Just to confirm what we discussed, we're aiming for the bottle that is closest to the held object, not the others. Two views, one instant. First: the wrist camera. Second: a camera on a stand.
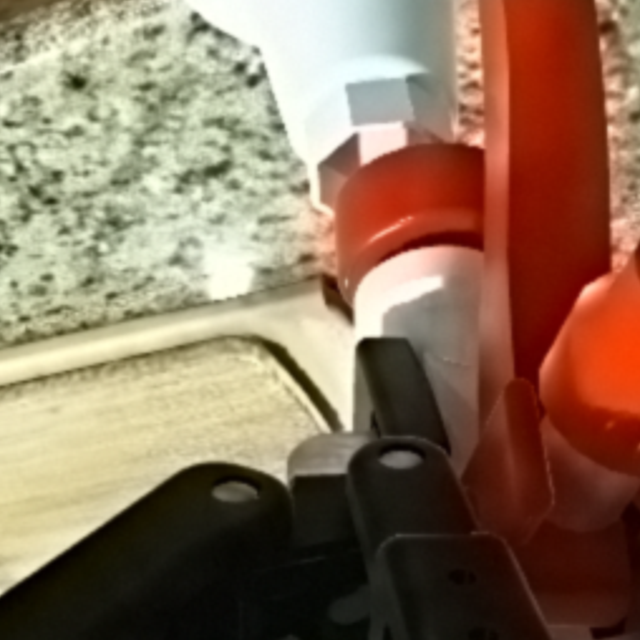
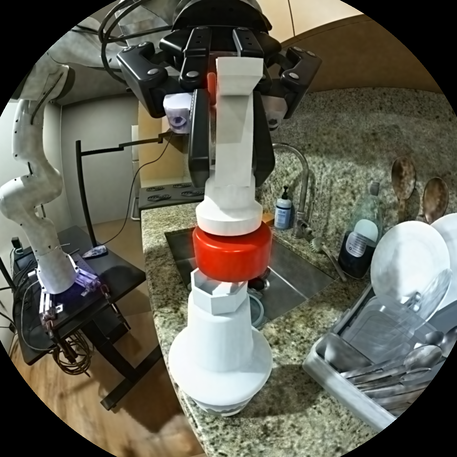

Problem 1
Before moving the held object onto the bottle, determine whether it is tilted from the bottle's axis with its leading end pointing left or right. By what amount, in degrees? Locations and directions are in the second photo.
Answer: 2° right

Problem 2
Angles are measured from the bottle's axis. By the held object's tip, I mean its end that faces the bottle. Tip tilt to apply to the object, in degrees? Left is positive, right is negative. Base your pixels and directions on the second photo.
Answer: +2°

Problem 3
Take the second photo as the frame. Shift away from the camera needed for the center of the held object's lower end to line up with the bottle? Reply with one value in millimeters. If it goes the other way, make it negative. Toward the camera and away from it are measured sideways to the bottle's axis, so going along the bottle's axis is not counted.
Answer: -2.6

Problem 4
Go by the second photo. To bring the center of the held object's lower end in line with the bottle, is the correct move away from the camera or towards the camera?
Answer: Towards

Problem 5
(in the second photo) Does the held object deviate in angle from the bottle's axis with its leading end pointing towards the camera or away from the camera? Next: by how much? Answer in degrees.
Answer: 3° away

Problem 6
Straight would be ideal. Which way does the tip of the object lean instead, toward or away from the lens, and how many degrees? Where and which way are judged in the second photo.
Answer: Away from the lens, 3°
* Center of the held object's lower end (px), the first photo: (430, 210)
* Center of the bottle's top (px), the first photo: (383, 177)
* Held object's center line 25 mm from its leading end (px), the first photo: (446, 333)
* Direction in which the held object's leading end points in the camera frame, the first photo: [0.01, -0.77, 0.64]
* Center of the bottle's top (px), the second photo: (218, 277)
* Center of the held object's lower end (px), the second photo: (232, 256)
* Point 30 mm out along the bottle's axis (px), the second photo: (218, 216)
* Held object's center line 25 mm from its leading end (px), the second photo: (232, 203)
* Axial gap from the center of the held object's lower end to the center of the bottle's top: 9.9 mm
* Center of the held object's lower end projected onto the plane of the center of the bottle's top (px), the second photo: (231, 273)
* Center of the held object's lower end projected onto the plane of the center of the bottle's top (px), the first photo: (422, 169)

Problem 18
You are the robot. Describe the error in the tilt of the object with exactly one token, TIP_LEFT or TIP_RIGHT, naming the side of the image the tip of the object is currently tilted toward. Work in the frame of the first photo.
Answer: TIP_RIGHT
